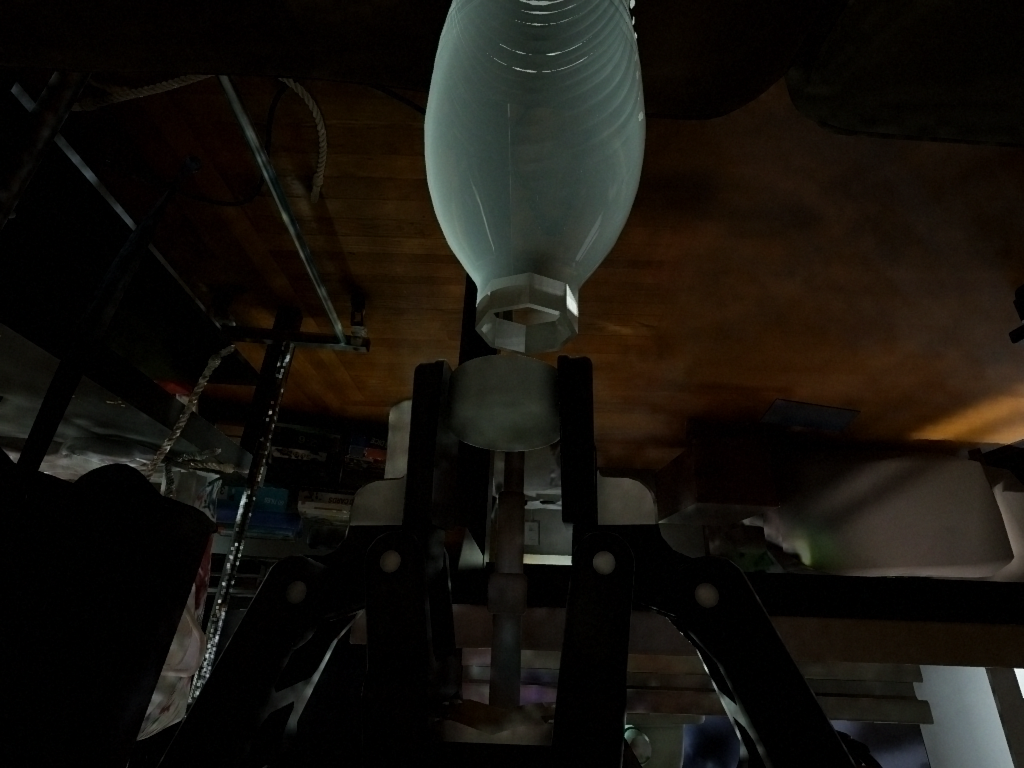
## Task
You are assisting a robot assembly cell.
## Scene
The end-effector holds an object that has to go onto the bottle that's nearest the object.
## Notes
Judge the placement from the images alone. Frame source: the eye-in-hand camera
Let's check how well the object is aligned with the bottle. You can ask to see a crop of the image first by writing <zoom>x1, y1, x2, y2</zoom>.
<zoom>370, 270, 600, 500</zoom>
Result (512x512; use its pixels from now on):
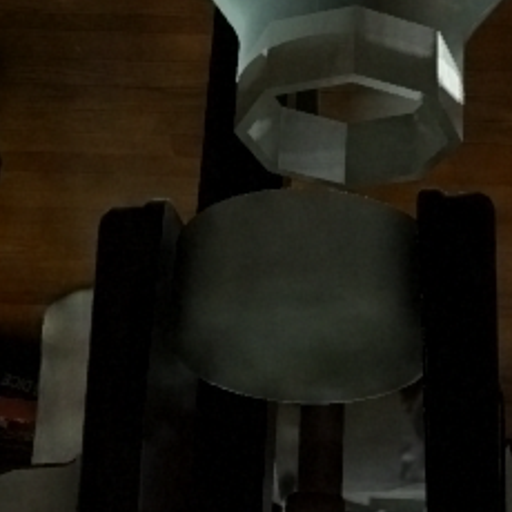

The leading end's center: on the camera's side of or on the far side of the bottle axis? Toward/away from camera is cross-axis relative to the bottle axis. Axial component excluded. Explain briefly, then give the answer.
Leading end at (308, 258), bottle at (348, 137)
Gap along the axis ≈ 10.6 mm
Pushed straight on, it lands at (312, 174)
Its miss has a component of 37.9 px away from the camera
Scale that way ≈ 4.37 px/mm
Offset = 37.9 / 4.37 = 8.7 mm
Answer: far side

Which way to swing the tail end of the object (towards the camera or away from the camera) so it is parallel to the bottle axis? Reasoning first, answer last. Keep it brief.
If it were straight, the object would be seen about 66° from end-on
It's seen about 61° from end-on
Its tail end leans 66 - 61 = 5° towards the camera, so its leading end points away from the camera
Answer: away

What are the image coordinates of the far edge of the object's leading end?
(307, 316)

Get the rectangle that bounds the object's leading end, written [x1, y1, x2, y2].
[175, 186, 442, 316]

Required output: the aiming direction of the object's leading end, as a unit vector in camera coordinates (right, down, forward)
[0.04, -0.87, 0.49]

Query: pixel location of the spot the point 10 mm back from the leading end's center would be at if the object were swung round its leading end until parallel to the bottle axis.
(304, 342)

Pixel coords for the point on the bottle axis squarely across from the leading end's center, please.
(345, 225)
